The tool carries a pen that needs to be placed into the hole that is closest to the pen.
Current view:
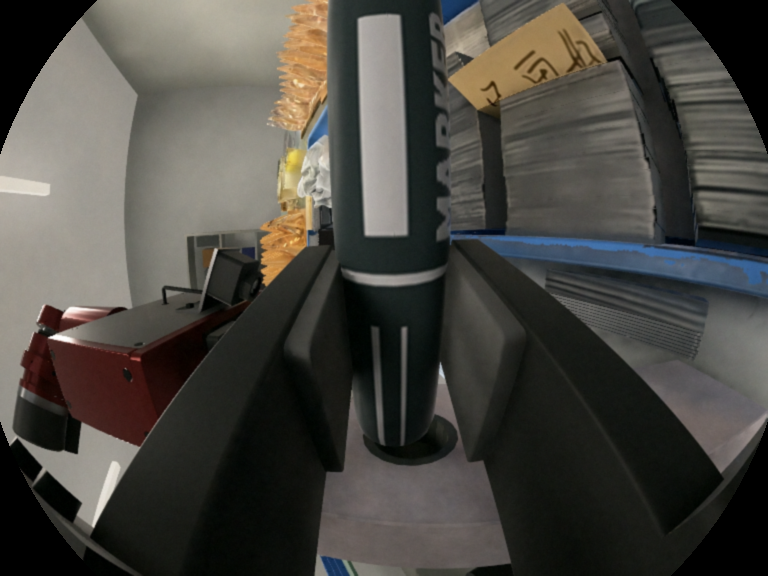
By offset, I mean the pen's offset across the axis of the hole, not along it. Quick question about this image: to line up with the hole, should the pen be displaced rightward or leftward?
It should be displaced rightward.
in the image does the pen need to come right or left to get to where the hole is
right
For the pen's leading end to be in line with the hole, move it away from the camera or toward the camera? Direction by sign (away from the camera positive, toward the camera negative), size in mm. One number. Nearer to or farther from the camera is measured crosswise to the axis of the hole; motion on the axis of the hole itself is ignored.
2.1
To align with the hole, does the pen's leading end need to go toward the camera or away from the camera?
away
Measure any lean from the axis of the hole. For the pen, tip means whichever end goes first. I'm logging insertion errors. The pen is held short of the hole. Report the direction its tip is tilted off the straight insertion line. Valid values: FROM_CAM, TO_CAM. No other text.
FROM_CAM
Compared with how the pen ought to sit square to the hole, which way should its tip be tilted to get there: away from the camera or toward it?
Toward it
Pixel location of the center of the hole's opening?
(410, 434)
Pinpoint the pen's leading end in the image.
(394, 418)
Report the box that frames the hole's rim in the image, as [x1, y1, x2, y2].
[372, 414, 448, 458]
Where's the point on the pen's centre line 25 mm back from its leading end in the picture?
(394, 349)
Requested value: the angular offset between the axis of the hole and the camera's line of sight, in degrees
53°
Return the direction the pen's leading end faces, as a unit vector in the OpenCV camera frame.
[0.03, 0.93, 0.37]
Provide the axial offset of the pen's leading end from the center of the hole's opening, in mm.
7.6 mm
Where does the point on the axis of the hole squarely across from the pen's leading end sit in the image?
(411, 414)
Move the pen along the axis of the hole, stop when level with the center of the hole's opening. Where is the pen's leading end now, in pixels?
(395, 438)
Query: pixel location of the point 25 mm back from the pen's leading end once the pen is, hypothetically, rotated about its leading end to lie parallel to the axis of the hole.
(394, 338)
